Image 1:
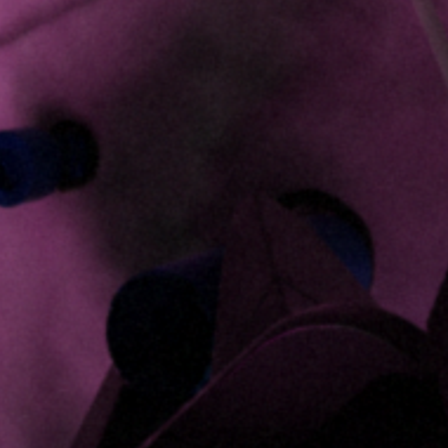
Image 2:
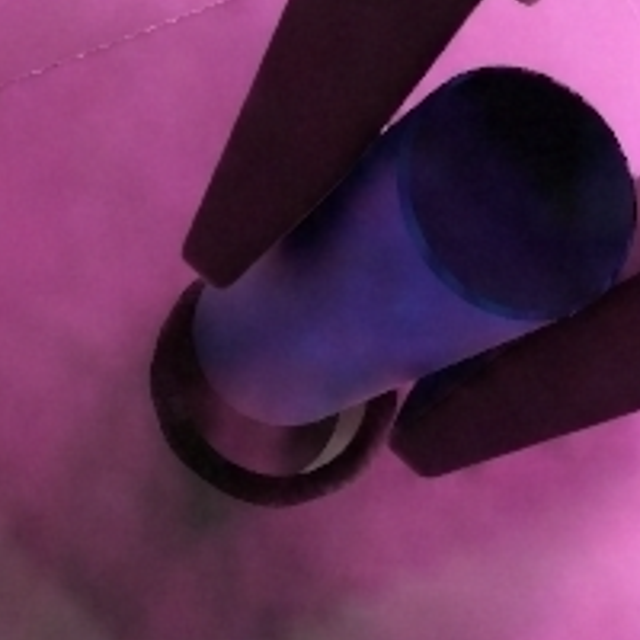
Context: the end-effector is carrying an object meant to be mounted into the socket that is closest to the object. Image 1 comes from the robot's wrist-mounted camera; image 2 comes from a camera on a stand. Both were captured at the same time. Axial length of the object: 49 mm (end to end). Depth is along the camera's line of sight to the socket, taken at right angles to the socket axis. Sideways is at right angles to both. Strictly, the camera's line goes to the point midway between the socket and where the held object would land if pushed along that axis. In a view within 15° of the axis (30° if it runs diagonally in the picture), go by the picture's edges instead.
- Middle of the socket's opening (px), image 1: [312, 258]
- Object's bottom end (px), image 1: [327, 264]
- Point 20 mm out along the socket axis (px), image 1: [255, 286]
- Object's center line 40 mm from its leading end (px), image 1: [198, 319]
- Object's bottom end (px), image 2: [283, 335]
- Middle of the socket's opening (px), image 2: [279, 379]
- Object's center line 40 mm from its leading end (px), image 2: [463, 227]
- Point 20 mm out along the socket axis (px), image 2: [361, 335]
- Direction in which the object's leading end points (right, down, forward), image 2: [-0.49, 0.19, 0.85]
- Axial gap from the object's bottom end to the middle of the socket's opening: 1.9 mm
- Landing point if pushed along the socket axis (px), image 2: [277, 339]
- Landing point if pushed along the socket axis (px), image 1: [332, 261]

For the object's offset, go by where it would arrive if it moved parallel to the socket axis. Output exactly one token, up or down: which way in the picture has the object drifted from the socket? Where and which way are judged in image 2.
up

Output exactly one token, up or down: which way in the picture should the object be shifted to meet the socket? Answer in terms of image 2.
down

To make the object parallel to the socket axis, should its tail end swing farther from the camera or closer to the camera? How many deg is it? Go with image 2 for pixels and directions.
Farther, 2°

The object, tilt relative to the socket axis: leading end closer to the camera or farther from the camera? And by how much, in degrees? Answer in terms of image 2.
Farther, 2°
